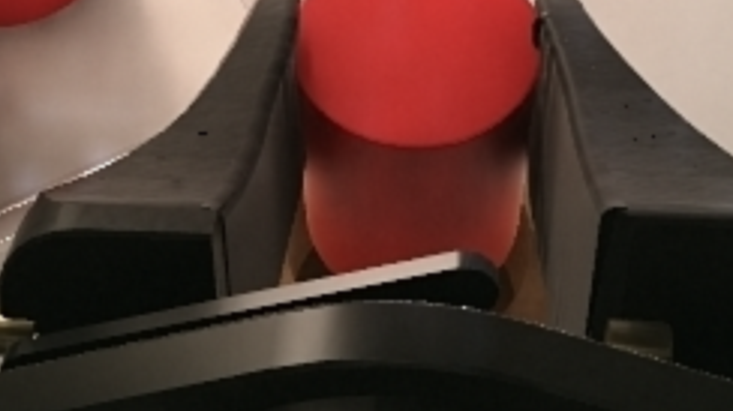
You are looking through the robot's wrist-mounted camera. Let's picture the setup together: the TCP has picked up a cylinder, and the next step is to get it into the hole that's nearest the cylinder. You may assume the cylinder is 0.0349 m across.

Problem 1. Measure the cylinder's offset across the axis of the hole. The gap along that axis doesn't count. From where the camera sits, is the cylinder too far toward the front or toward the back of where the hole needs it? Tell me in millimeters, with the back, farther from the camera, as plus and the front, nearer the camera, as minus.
+3.6 mm
